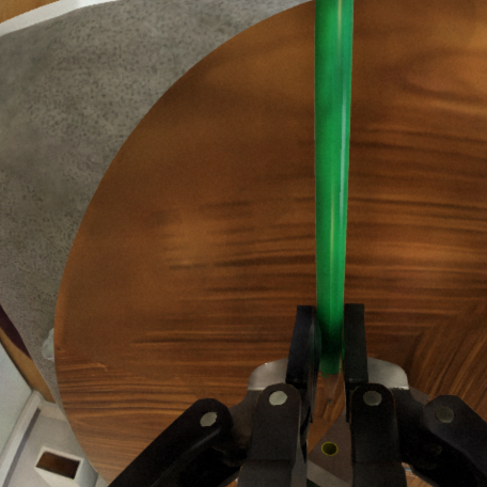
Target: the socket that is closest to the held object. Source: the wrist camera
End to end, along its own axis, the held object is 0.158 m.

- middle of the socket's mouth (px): [329, 448]
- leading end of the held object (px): [329, 404]
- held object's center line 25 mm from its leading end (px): [330, 366]
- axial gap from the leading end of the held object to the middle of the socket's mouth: 32.6 mm
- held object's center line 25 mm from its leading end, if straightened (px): [329, 366]
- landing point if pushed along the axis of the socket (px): [329, 442]

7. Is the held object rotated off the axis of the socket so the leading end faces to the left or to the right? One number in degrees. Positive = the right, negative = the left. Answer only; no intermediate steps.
0

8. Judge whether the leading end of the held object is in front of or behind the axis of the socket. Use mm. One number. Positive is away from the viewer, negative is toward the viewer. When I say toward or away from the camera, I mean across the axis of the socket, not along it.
+3.6

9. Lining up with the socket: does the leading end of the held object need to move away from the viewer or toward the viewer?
toward
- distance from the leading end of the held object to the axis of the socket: 3.6 mm
